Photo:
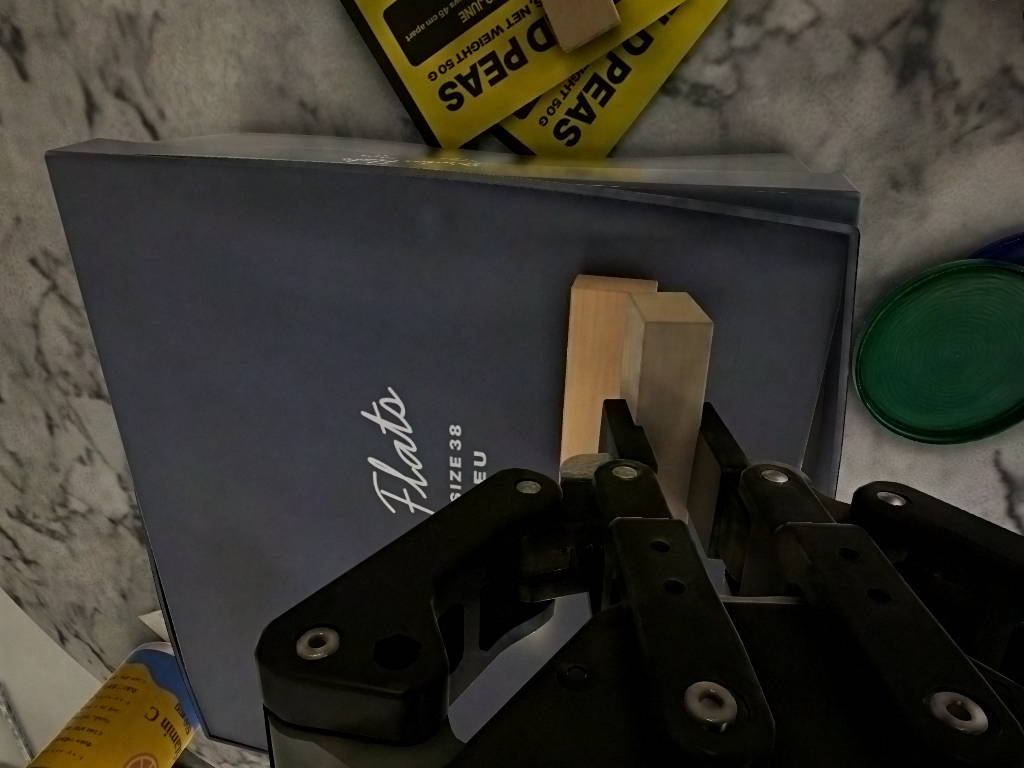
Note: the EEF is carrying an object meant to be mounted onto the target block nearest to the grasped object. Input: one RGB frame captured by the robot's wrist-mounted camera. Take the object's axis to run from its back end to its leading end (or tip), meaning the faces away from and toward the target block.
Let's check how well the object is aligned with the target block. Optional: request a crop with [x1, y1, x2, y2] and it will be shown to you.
[360, 50, 980, 670]
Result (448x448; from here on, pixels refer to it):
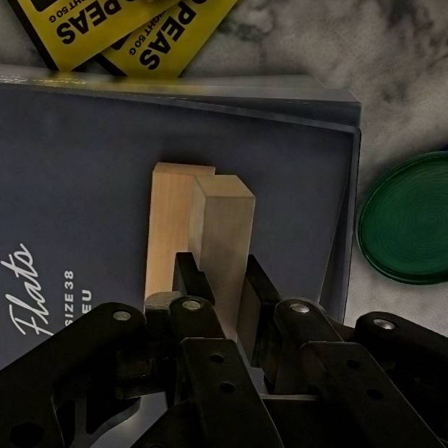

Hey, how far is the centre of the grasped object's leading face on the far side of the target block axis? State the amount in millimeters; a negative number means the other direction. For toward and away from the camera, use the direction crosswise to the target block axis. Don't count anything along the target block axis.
-11

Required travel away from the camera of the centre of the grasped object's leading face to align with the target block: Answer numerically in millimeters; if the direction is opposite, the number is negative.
11

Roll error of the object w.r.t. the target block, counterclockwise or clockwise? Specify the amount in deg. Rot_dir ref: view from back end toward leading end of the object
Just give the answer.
counterclockwise, 1.0°

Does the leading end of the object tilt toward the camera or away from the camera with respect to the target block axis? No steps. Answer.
away

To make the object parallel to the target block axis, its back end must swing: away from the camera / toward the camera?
away

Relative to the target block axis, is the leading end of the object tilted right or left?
left

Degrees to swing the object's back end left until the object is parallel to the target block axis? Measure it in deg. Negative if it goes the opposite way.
11.3
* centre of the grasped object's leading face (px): (205, 274)
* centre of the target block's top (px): (175, 255)
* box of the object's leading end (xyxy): [178, 173, 237, 360]
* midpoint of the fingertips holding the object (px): (210, 279)
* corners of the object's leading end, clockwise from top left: (193, 173), (237, 174), (215, 360), (178, 359)
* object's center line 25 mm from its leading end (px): (218, 309)
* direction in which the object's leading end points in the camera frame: [0.02, -0.38, 0.92]
